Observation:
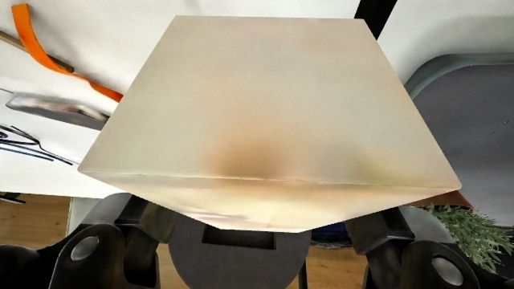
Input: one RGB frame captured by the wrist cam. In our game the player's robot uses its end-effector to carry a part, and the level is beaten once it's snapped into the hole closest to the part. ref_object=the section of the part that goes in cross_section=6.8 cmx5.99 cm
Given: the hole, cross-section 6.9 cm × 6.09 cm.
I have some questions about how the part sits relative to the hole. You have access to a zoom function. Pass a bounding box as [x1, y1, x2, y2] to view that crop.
[130, 0, 410, 280]
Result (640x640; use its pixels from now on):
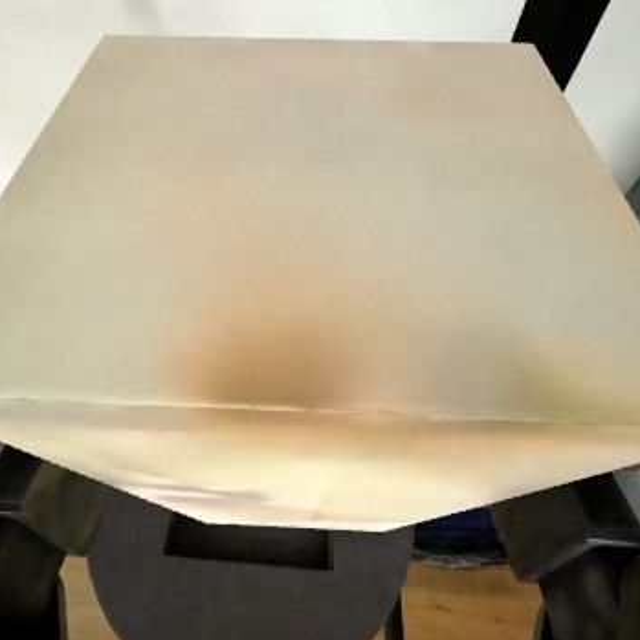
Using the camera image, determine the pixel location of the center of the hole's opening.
(258, 483)
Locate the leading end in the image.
(297, 447)
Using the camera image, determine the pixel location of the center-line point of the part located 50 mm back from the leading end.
(299, 406)
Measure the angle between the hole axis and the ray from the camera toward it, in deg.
12°
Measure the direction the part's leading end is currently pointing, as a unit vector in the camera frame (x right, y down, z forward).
[0.00, 0.51, 0.86]
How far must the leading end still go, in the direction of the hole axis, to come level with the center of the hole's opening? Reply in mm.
Unclear when looking along the axis: about 8 to 28 mm. A look from the side would help.
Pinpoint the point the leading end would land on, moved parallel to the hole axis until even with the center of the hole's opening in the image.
(291, 460)
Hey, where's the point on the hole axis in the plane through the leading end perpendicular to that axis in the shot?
(261, 471)
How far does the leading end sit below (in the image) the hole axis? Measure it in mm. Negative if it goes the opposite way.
-10.3
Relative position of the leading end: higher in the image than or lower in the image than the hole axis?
Higher
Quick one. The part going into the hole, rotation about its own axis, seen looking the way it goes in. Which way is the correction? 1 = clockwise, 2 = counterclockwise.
1
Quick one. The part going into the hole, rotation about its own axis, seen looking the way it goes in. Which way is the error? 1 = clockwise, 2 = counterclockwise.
2
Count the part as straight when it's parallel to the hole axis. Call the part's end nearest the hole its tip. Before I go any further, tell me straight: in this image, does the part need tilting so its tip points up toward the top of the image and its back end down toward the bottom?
No
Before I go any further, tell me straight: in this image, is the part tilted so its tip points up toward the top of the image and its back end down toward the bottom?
Yes
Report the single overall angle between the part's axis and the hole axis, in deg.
7°
